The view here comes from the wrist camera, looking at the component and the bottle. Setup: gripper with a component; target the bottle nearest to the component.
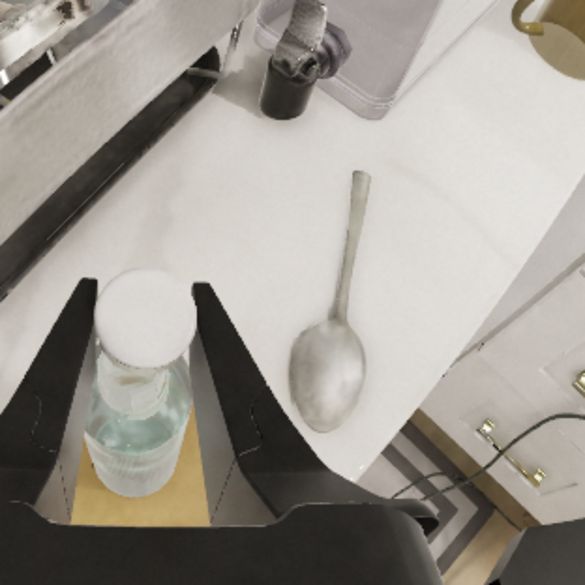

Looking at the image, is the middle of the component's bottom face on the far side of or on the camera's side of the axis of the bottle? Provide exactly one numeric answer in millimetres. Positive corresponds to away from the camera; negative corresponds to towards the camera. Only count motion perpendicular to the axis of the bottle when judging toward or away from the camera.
5.0

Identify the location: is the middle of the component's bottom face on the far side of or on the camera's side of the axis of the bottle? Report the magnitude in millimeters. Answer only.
Far side, 5.0 mm

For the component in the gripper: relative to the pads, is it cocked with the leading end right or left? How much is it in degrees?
Right, 1°

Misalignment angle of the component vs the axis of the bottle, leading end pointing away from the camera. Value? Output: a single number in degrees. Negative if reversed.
15

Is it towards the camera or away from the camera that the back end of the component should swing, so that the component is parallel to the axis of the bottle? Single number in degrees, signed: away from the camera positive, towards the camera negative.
15
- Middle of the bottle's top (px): (131, 361)
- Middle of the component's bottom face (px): (143, 328)
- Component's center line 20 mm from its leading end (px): (145, 317)
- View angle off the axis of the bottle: 19°
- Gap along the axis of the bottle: 10.4 mm
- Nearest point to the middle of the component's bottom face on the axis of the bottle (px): (131, 348)
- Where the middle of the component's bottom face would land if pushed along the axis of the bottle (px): (143, 343)
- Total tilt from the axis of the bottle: 15°
